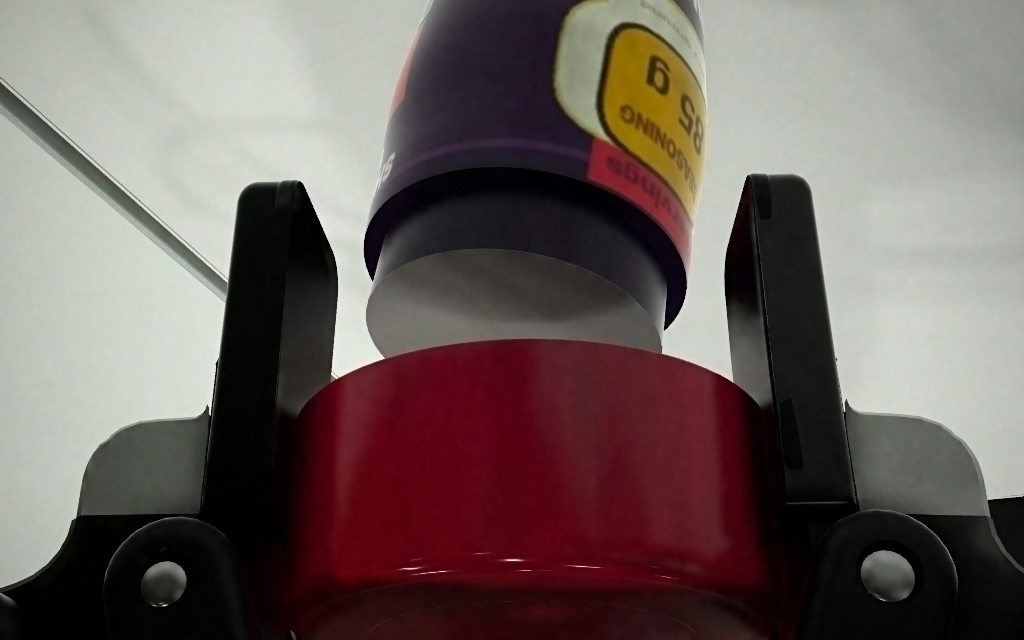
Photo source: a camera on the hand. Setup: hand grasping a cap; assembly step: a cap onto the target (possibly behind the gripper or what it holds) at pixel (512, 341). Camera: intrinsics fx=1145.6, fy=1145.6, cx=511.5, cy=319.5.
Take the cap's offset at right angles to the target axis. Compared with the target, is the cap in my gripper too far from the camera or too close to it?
It's too close to the camera.

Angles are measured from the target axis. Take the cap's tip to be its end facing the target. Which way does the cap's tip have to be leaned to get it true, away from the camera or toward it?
Away

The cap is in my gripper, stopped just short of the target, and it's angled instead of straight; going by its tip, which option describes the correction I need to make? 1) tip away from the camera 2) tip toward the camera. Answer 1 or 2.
1

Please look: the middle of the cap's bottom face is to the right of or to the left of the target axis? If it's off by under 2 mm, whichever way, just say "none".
Right

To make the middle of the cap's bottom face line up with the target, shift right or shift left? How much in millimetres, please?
4 mm left

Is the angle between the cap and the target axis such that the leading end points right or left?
Left

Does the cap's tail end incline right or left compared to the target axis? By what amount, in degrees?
8° right

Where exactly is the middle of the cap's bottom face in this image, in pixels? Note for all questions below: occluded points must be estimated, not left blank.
[530, 442]

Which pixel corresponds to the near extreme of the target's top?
[524, 251]

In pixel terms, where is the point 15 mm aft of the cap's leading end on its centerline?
[531, 579]

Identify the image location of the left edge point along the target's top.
[364, 318]

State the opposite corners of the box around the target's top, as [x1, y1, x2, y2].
[366, 250, 659, 416]

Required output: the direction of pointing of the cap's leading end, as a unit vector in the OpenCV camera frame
[0.00, -0.88, 0.47]

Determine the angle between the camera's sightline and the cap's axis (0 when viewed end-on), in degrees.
68

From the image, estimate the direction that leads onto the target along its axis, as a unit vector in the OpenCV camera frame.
[0.14, -0.82, 0.56]

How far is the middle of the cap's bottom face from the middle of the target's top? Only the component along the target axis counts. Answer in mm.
29 mm

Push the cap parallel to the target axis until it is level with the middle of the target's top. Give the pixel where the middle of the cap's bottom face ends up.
[561, 236]
